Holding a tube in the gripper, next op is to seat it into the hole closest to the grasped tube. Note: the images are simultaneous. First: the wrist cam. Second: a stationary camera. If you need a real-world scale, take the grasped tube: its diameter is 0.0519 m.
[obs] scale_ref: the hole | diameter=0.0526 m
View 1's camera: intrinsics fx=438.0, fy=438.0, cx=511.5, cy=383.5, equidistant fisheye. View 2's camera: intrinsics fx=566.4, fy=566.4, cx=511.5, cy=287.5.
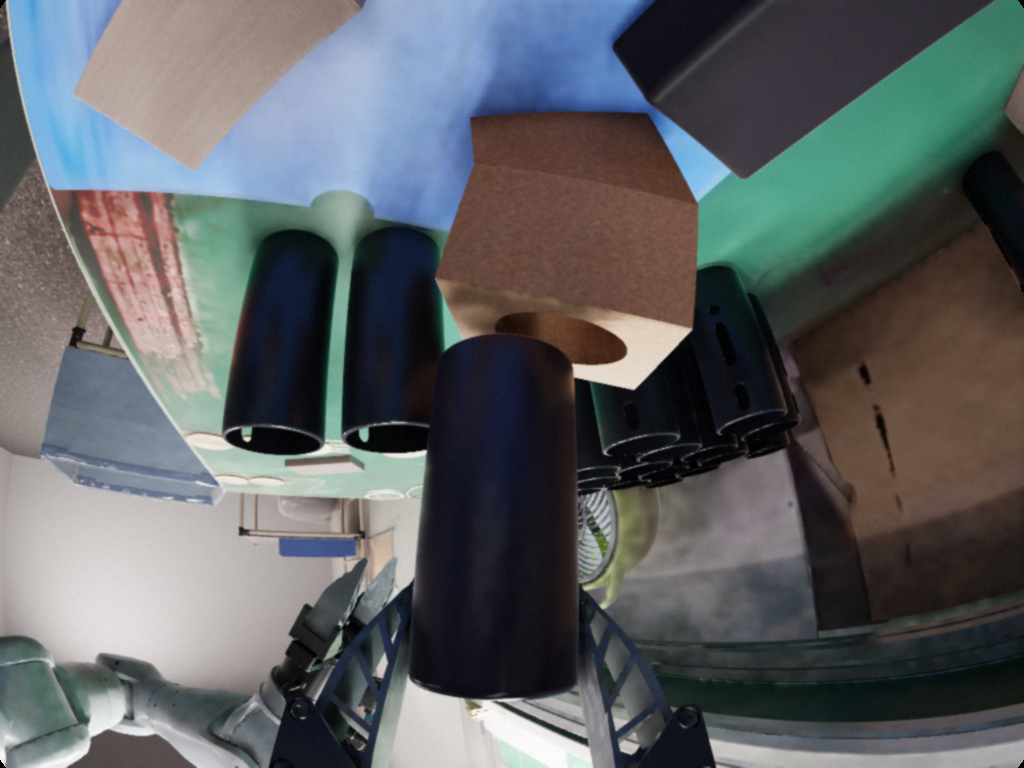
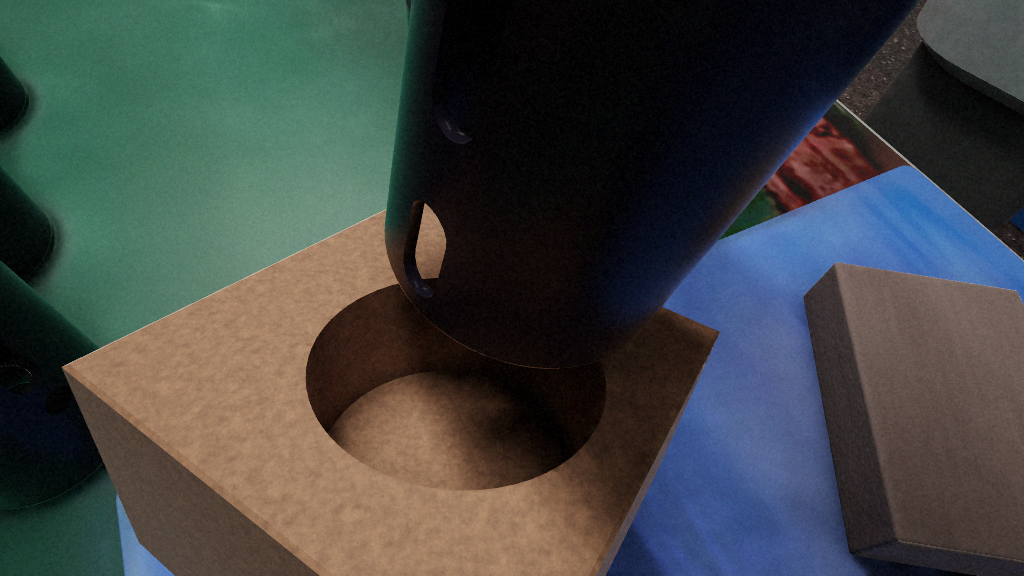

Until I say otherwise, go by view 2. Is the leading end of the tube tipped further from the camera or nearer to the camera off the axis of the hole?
Further

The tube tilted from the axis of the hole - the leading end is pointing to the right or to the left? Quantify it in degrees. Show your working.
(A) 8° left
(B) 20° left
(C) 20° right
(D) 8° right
Leading end at [526, 245]
30 mm back along its center line: [583, 115]
If it were straight, that would be at [555, 82]
The difference has a component of 29.4 px to the right
At about 6.63 px/mm, that's 29.4 / 6.63 = 4.4 mm
Its back end leans asin(4.4 / 30) = 8° that way, so its leading end points to the left
Final answer: A

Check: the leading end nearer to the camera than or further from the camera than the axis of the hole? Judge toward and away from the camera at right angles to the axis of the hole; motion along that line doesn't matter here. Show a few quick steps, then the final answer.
View 2: leading end at [526, 245], hole at [461, 362]
View 1: leading end at [505, 372], hole at [560, 341]
Let g be the gap along the axis, d the offset away from view 2's camera, and s the offset to the right in view 2
s ≈ 8.6 mm
In view 2 it looks 22.6 mm out along the axis: 0.73 g + 0.68 d - 0.04 s = 22.6
In view 1 it looks -18.3 mm across the axis (right is positive): -0.88 d - 0.48 s = -18.3
Solving: g = 16.4 mm, d = 16.1 mm
Final answer: Further

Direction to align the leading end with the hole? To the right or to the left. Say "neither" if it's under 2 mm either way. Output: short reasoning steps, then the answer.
Leading end at [526, 245], hole at [461, 362]
Gap along the axis ≈ 16.4 mm
Pushed straight in, it lands at [514, 314]
Its miss has a component of 45.2 px to the right
Scale that way ≈ 5.23 px/mm
Offset = 45.2 / 5.23 = 8.6 mm
Final answer: Left
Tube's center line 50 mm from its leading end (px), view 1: [499, 500]
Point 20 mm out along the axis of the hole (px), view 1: [550, 390]
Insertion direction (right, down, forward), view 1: [0.22, -0.95, 0.22]
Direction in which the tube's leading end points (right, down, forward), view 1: [0.03, -0.87, 0.49]
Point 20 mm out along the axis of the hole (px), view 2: [471, 270]
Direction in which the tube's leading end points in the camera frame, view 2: [-0.25, 0.57, 0.78]
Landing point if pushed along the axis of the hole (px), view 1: [514, 332]
